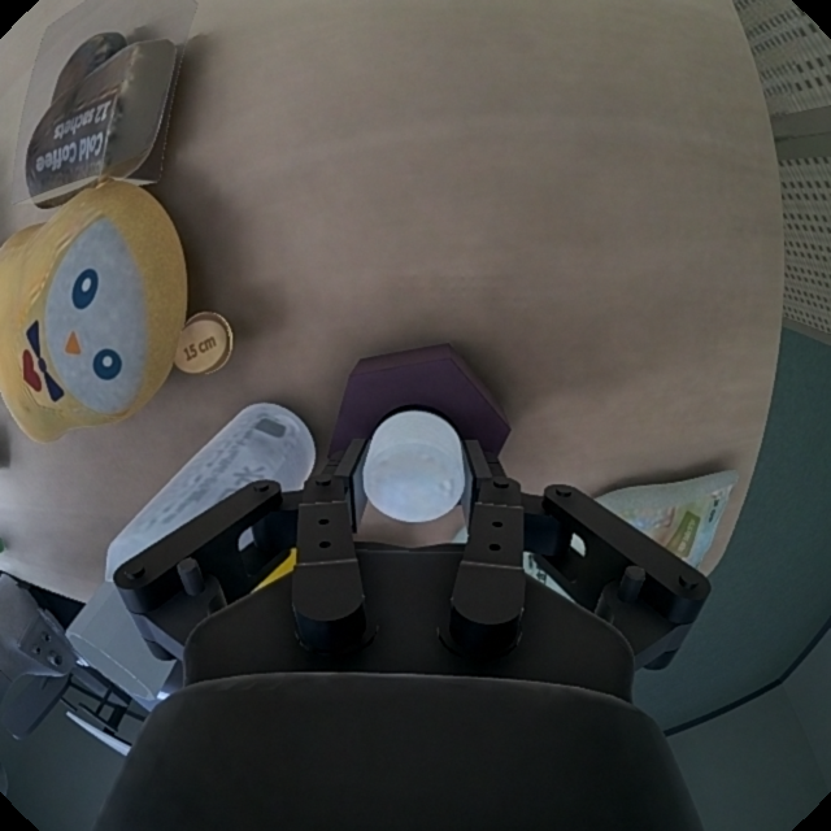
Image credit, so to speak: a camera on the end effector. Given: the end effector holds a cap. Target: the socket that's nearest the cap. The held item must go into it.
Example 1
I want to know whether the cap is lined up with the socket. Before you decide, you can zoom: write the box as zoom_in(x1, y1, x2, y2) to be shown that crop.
zoom_in(320, 370, 510, 560)
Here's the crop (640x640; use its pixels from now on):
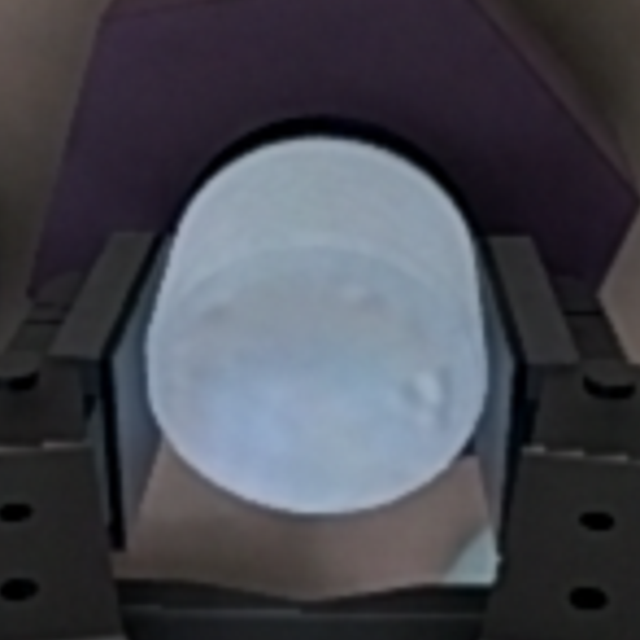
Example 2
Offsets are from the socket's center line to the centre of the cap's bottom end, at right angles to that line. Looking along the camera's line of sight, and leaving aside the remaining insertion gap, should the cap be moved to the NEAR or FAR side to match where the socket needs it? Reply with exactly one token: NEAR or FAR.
FAR
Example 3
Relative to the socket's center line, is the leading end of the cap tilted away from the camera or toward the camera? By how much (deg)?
1 degree toward
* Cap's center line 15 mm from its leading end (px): (318, 339)
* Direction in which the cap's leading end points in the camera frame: [0.05, -0.43, 0.90]
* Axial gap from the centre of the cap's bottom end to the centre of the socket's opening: 0.007 m
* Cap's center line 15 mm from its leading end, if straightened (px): (317, 337)
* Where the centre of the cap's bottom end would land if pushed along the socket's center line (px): (326, 243)
